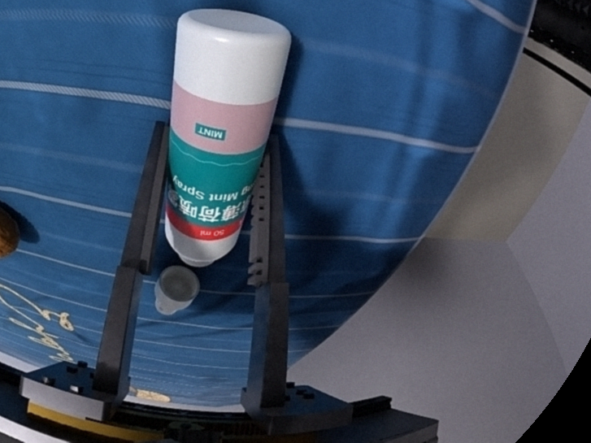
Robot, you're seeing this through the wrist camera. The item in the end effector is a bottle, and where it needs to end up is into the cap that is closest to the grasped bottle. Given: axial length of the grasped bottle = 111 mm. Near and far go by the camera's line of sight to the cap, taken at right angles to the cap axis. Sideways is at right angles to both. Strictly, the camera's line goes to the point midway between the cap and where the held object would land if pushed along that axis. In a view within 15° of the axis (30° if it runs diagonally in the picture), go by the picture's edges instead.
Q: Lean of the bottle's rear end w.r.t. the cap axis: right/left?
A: left

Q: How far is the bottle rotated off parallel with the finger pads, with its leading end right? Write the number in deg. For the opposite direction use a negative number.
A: -0.5

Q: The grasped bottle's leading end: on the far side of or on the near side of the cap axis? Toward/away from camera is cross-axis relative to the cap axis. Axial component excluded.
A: far side

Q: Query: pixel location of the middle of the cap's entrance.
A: [179, 283]

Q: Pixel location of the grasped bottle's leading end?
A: [197, 249]

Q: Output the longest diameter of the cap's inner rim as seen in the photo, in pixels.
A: 37 px

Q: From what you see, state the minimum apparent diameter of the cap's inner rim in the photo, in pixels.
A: 31 px

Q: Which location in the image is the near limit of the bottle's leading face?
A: [189, 264]

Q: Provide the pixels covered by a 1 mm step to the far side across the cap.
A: 1.4

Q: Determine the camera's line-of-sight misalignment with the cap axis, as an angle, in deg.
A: 31.1°

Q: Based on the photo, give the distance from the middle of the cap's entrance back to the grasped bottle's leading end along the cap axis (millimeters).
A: 35 mm

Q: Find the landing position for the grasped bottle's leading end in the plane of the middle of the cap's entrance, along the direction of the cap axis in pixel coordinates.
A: [179, 280]
